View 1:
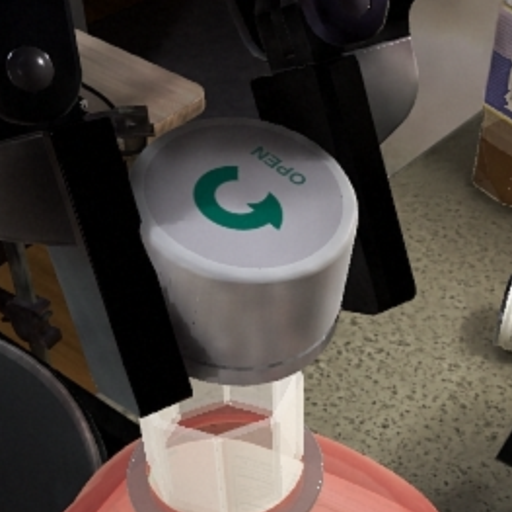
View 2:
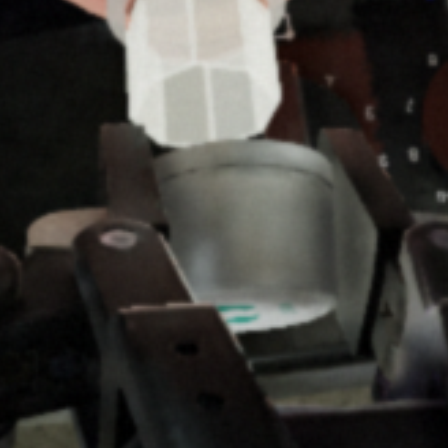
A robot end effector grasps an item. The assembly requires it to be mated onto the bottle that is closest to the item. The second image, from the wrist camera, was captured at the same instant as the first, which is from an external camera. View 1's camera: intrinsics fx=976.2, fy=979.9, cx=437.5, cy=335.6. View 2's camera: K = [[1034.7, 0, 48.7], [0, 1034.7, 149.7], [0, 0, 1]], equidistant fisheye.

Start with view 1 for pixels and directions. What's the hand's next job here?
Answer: Swing the item's rear end 5 degrees left and 10 degrees away from the camera, pivoting on its leading end. Shift the item 3.2 mm left and 2.9 mm towards the camera. Then push it straight on.
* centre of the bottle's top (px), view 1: (218, 377)
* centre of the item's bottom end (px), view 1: (234, 299)
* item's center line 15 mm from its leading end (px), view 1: (241, 232)
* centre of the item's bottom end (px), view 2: (235, 173)
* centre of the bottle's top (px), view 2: (203, 108)
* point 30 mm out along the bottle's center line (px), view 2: (216, 266)
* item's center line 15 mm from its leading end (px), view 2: (240, 262)
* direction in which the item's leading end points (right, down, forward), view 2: [0.01, -0.93, 0.38]
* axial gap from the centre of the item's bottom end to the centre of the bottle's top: 13.8 mm
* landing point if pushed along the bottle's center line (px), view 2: (228, 104)
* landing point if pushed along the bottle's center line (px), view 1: (237, 363)
